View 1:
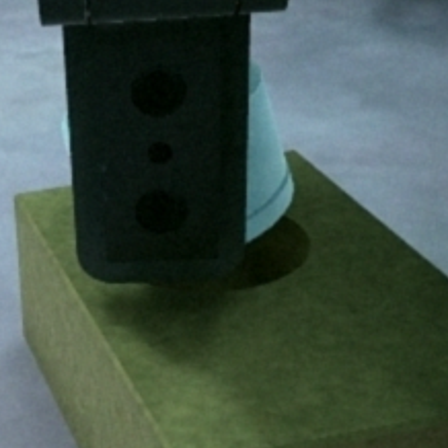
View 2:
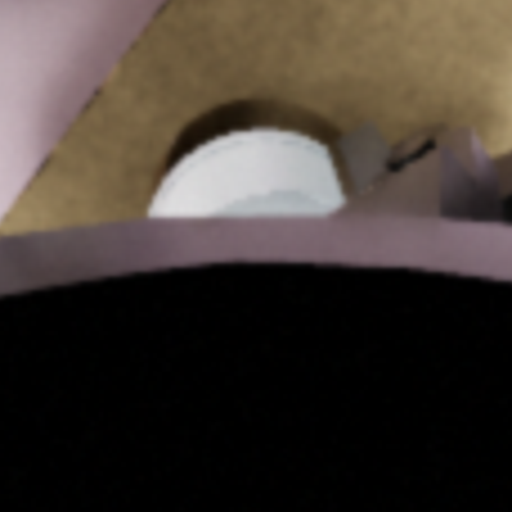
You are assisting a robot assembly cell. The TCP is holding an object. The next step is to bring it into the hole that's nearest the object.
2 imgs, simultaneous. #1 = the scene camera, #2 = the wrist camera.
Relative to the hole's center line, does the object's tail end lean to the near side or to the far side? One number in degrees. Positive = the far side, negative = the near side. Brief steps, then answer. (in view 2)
Leading end at (258, 235)
10 mm back along its center line: (268, 270)
If it were straight, that would be at (252, 257)
The difference has a component of 8.0 px to the far side
At about 7.76 px/mm, that's 8.0 / 7.76 = 1.0 mm
Its tail end leans asin(1.0 / 10) = 6° that way, so its leading end points to the near side
So: 6
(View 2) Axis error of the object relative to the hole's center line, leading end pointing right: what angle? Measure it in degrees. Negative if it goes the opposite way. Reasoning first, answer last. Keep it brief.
Leading end at (258, 235)
10 mm back along its center line: (268, 270)
If it were straight, that would be at (252, 257)
The difference has a component of 19.2 px right
At about 8.09 px/mm, that's 19.2 / 8.09 = 2.4 mm
Its tail end leans asin(2.4 / 10) = 14° that way, so its leading end points left
So: -14
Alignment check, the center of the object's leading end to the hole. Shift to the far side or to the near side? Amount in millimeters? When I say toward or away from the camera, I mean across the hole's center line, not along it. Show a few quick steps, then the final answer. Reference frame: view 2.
View 2: leading end at (258, 235), hole at (261, 210)
View 1: leading end at (191, 209), hole at (205, 242)
Let g be the gap along the axis, d the offset away from view 2's camera, and s the offset to the right in view 2
s ≈ 0.7 mm
In view 2 it looks 3.3 mm out along the axis: 0.26 g + 0.97 d - 0.01 s = 3.3
In view 1 it looks 4.8 mm out along the axis: 0.89 g + 0.33 d - 0.3 s = 4.8
Solving: g = 4.8 mm, d = 2.1 mm
So: 2.1 mm to the near side
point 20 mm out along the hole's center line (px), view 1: (206, 115)
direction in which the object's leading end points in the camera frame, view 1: [0.33, 0.81, 0.48]
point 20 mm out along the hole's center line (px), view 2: (247, 252)
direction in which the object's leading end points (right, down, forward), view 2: [-0.09, -0.51, 0.86]
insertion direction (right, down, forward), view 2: [0.11, -0.35, 0.93]
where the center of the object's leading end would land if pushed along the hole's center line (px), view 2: (261, 226)
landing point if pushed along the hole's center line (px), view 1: (191, 239)
